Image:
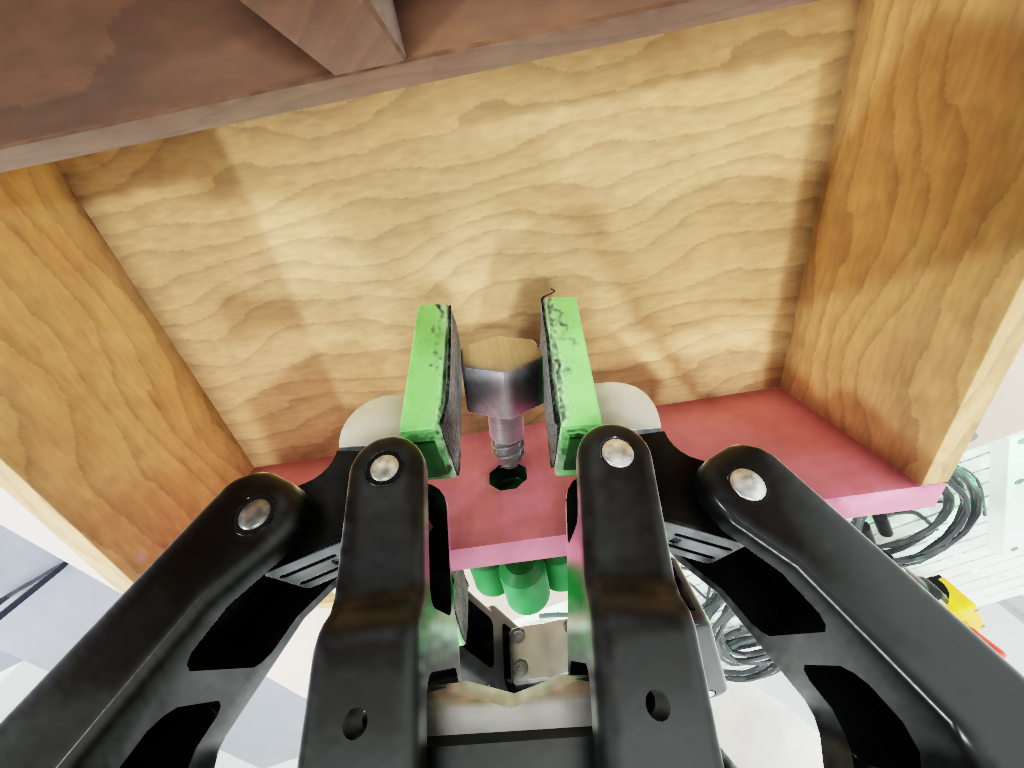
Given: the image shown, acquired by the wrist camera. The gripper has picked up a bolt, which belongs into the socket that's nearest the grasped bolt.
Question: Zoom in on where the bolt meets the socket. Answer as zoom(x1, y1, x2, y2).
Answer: zoom(400, 340, 600, 540)
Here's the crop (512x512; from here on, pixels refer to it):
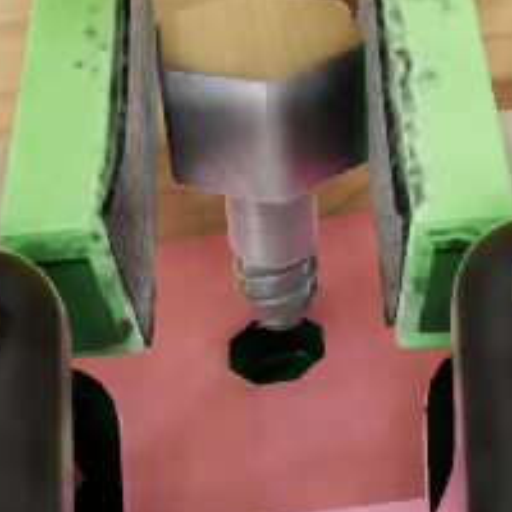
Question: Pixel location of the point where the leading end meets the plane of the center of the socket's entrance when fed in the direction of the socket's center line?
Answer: [283, 332]
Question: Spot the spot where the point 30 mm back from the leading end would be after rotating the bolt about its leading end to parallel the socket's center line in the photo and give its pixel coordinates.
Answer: [230, 92]
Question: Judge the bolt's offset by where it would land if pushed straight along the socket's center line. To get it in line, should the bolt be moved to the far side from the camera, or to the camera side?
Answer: To the camera side, 1.4 mm.
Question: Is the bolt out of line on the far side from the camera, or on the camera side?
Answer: On the far side from the camera, 1.4 mm.
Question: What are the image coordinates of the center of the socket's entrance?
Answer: [275, 342]
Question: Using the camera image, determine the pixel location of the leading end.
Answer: [279, 316]
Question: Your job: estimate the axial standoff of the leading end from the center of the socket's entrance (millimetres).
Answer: 2.4 mm
